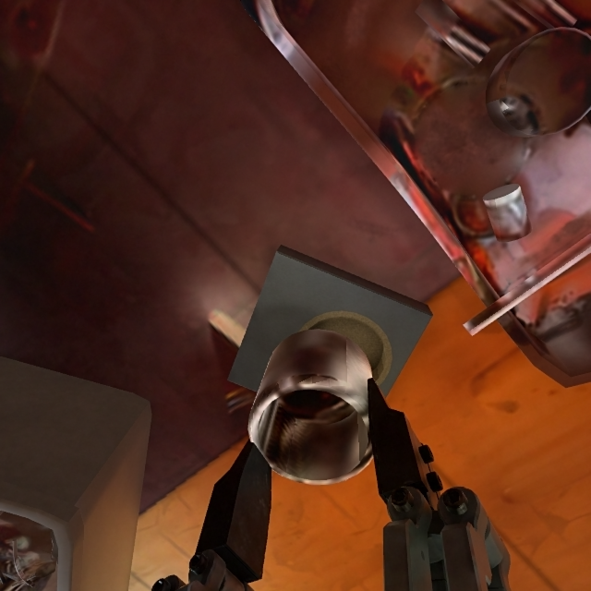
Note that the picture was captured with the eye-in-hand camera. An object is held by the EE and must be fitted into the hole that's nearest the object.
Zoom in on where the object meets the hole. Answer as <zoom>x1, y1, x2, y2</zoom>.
<zoom>210, 230, 480, 500</zoom>
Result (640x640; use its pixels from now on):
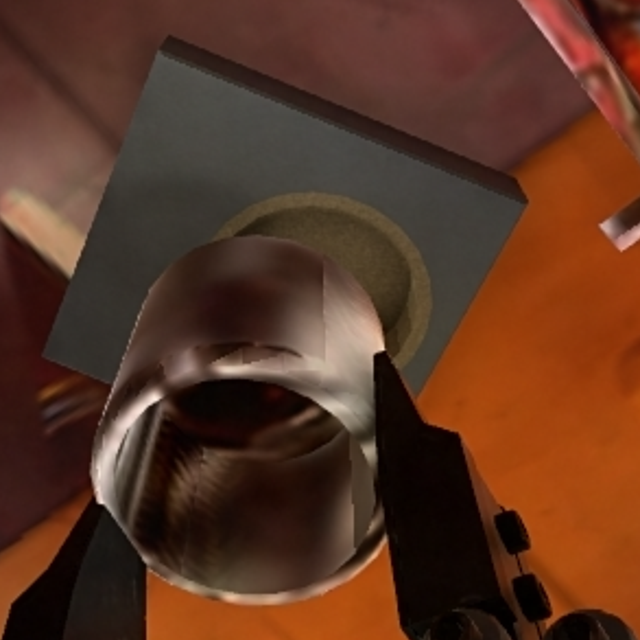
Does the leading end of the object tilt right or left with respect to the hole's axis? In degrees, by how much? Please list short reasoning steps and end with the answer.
Leading end at (258, 348)
30 mm back along its center line: (247, 433)
If it were straight, that would be at (249, 433)
The difference has a component of 2.0 px left
At about 5.44 px/mm, that's 2.0 / 5.44 = 0.4 mm
Its tail end leans asin(0.4 / 30) = 1° that way, so its leading end points right
Answer: right, 1°
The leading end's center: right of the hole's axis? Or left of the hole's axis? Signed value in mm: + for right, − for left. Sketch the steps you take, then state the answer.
Leading end at (258, 348), hole at (310, 302)
Gap along the axis ≈ 44.4 mm
Pushed straight in, it lands at (268, 258)
Its miss has a component of 44.9 px left
Scale that way ≈ 3.87 px/mm
Offset = 44.9 / 3.87 = 11.6 mm
Answer: -11.6
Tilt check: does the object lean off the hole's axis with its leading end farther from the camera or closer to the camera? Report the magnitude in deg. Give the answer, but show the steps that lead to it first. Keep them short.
If it were straight, the object would be seen about 31° from end-on
It's seen about 31° from end-on
Its tail end leans 31 - 31 = 0°
Answer: 0°
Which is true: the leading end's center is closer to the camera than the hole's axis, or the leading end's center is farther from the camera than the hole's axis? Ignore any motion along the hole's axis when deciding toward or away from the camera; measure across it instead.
closer
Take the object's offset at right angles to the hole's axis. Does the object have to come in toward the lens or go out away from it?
out
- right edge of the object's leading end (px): (384, 358)
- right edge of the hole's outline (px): (416, 309)
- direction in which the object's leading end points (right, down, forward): [0.12, -0.33, 0.93]
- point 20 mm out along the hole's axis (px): (310, 341)
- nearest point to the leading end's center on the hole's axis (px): (310, 399)
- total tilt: 1°
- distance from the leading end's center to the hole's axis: 16.6 mm
